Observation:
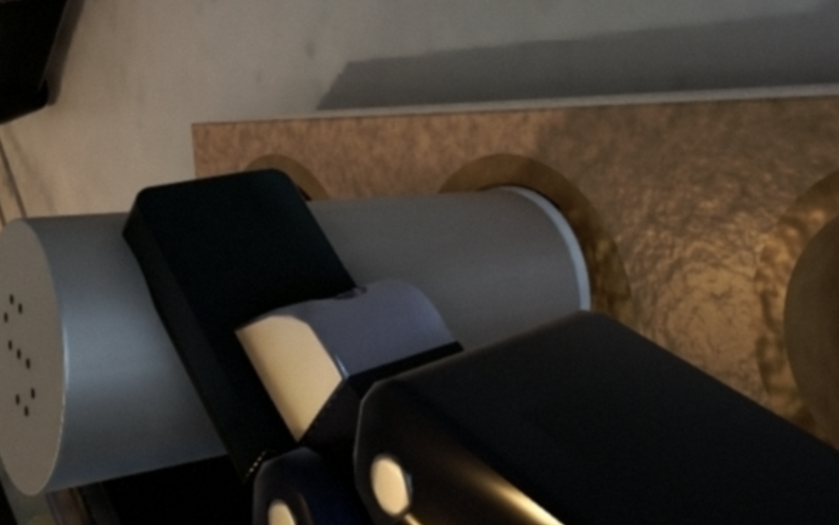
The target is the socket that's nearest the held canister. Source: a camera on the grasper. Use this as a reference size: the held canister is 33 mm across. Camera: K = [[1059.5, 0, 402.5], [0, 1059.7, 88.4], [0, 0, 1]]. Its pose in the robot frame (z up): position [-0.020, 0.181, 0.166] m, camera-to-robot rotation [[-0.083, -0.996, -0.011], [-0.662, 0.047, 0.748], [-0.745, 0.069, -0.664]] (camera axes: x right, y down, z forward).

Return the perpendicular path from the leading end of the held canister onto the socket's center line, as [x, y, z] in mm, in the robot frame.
[-2.7, 4.0, 0.0]
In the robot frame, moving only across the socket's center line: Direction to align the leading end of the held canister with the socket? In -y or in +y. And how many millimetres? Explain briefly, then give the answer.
Move down in the image ≈ 1.4 mm, along [-0.96, -0.29, 0.00]
Move away from the camera ≈ 4.6 mm, along [-0.29, 0.96, 0.00]
y: 1.4 × -0.29 + 4.6 × 0.96 = 4.0 mm
Final answer: 4.0 mm +y
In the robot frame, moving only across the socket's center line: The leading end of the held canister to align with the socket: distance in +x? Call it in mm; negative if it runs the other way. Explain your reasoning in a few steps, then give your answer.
Move down in the image ≈ 1.4 mm, along [-0.96, -0.29, 0.00]
Move away from the camera ≈ 4.6 mm, along [-0.29, 0.96, 0.00]
x: 1.4 × -0.96 + 4.6 × -0.29 = -2.7 mm
Final answer: -2.7
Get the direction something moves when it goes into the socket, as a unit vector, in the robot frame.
[0.00, 0.00, -1.00]
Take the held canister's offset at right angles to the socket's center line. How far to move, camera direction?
4.6 mm away from the camera.
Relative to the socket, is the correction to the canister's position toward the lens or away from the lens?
Away from the lens
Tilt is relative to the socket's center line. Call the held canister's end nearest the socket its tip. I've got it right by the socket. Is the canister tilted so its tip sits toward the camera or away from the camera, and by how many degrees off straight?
Tip toward the camera, 3°
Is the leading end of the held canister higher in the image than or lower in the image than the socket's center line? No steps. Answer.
Higher
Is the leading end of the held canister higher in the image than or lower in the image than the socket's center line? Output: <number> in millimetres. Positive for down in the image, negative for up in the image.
-1.4
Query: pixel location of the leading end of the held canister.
(517, 287)
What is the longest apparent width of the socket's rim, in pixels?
236
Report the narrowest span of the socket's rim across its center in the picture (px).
164
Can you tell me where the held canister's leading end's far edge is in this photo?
(456, 306)
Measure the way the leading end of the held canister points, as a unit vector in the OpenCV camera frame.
[0.80, 0.01, 0.60]
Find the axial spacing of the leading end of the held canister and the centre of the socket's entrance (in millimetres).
3.5
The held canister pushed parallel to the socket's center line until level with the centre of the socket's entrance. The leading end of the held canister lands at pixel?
(532, 283)
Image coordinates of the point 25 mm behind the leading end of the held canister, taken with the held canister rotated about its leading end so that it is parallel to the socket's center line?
(403, 320)
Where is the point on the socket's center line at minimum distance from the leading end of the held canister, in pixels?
(501, 301)
